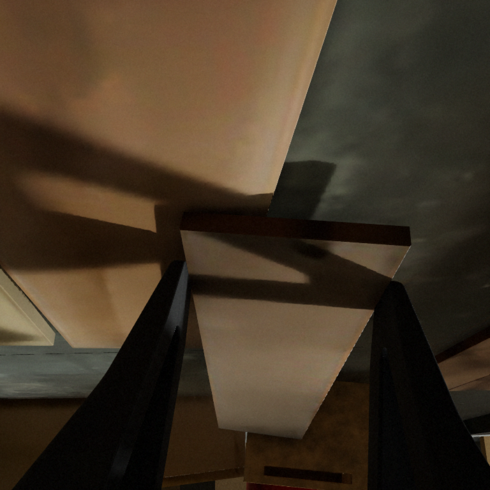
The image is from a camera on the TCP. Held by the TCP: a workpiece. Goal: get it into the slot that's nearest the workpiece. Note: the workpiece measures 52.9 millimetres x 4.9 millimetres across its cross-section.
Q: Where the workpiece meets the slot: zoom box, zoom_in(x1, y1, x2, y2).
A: zoom_in(100, 200, 390, 490)
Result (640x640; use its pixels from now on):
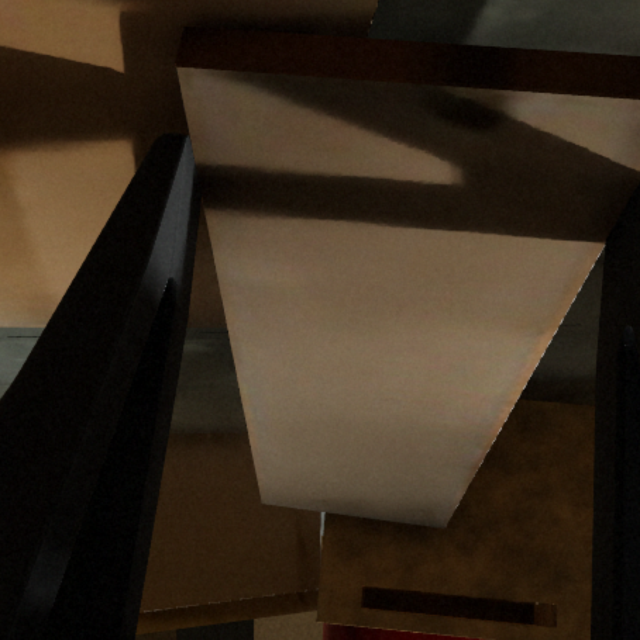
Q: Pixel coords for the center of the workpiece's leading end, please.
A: [353, 507]
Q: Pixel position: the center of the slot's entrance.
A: [458, 606]
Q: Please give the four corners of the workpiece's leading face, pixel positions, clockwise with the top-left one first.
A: [264, 486], [445, 510], [445, 528], [261, 504]
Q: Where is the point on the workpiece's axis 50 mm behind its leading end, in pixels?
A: [358, 467]
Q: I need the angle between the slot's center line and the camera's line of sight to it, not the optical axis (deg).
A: 7 degrees
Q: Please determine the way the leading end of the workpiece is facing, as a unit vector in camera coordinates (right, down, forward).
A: [0.00, 0.55, 0.84]
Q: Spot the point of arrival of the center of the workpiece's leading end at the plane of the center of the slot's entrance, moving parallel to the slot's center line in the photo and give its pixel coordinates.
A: [353, 507]
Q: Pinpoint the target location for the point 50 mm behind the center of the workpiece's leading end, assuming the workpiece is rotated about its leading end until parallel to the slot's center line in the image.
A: [357, 490]
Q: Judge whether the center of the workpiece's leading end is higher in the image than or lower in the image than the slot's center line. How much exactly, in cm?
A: Higher, 2.5 cm
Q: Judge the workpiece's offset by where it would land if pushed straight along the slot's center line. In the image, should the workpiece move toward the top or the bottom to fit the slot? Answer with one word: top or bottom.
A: bottom
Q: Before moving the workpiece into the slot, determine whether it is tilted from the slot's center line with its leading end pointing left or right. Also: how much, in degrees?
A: Left, 1 degree
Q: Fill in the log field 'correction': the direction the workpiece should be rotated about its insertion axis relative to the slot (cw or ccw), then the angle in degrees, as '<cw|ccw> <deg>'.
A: ccw 2
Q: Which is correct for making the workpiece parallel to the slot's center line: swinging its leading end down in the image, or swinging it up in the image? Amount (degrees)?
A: Up, 6 degrees
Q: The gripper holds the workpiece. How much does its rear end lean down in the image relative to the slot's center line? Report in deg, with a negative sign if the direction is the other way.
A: -6
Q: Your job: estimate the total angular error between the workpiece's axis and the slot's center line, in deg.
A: 6 degrees
